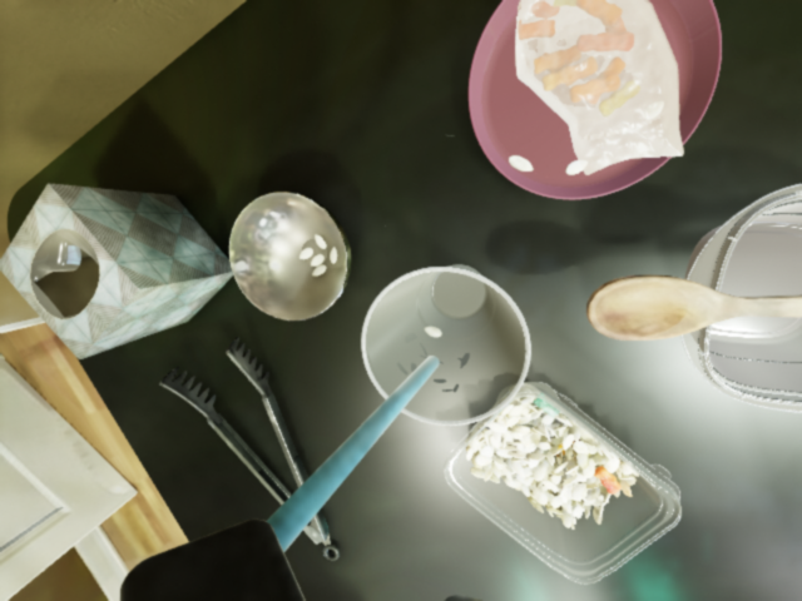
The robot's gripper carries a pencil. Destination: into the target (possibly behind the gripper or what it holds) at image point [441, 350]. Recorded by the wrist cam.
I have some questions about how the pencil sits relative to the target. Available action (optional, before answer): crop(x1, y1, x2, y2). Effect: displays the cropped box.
crop(280, 130, 600, 450)
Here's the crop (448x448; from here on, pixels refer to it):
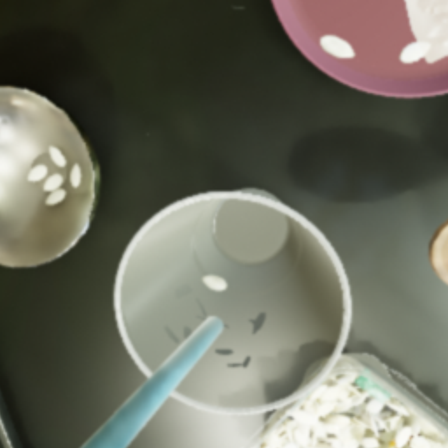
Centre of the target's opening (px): [226, 309]
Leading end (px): [214, 324]
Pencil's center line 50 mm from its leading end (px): [162, 382]
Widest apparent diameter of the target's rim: 227 px
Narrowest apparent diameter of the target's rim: 209 px
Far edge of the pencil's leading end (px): [212, 333]
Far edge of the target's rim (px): [197, 404]
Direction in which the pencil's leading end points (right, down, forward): [0.36, -0.15, 0.92]
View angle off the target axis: 21.7°
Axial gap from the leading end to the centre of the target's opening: 29.9 mm
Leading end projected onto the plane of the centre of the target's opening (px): [223, 296]
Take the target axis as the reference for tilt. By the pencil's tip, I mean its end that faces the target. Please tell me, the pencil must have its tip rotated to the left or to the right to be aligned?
To the left.
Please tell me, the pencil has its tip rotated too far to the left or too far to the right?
Too far to the right.
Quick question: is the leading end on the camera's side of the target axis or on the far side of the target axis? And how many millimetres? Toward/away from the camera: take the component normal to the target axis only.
Camera's side, 5.0 mm
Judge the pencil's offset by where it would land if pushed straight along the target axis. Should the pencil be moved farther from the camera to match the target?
Yes
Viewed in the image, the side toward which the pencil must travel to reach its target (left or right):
Right
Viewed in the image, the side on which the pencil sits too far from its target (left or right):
Left
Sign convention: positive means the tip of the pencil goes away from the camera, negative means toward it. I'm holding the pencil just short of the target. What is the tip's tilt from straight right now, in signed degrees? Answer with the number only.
1.7
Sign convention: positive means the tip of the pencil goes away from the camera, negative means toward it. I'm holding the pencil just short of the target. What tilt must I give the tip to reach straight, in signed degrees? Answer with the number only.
-1.7
